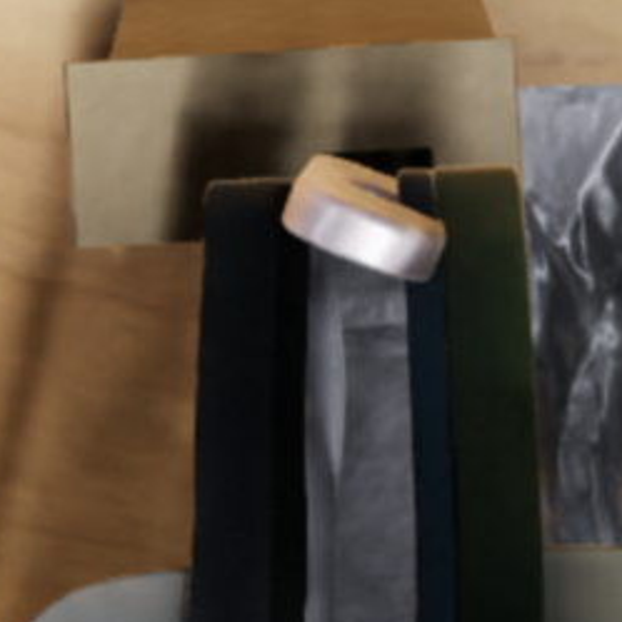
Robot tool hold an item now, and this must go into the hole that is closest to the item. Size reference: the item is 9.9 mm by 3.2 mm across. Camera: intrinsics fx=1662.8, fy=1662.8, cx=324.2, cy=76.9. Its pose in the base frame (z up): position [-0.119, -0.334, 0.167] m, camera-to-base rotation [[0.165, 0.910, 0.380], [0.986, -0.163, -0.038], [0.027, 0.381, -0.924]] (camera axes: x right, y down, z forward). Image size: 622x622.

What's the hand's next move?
Twist the item 25 degrees counterclockwise, as seen from its rear end. Then push it straight in.
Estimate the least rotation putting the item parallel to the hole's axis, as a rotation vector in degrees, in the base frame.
[-1, -1, 0]
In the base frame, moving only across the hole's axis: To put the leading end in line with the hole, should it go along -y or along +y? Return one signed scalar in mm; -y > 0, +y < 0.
0.2
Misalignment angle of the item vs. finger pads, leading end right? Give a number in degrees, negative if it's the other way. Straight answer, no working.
0
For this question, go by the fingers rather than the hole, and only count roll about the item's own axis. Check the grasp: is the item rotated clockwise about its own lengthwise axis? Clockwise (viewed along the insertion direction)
Yes
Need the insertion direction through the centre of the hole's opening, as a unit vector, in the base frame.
[0.37, 0.00, -0.93]
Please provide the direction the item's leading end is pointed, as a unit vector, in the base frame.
[0.35, 0.02, -0.94]
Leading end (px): [372, 192]
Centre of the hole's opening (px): [372, 175]
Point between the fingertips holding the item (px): [368, 234]
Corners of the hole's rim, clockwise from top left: [306, 154], [434, 147], [437, 197], [309, 204]
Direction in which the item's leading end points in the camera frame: [0.05, -0.04, 1.00]
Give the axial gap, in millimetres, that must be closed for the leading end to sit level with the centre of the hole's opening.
Hard to tell when looking along the axis: probably 8 to 23 mm. A look from the side would settle it.
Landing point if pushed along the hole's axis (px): [373, 171]
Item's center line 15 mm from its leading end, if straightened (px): [370, 213]
